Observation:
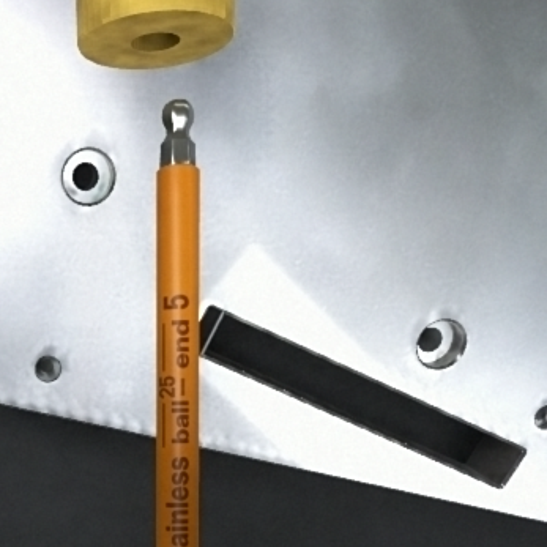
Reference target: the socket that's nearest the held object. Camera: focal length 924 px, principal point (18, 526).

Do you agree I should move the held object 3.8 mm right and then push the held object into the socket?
No. That move goes the wrong way. Swing the held object's rear end 3.3° to the far side, pivoting on its leading end. Shift the held object 3.8 mm left. Then guide it straight in.
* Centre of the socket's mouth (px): (155, 42)
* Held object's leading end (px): (178, 102)
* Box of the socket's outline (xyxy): [130, 32, 180, 51]
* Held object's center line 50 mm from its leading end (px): (178, 384)
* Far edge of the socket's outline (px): (155, 51)
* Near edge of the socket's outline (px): (155, 32)
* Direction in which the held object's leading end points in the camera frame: [-0.01, -1.00, -0.08]
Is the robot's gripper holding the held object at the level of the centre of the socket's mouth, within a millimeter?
No
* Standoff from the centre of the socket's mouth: 10.6 mm
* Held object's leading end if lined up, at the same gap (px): (156, 104)
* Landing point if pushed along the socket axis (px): (177, 39)
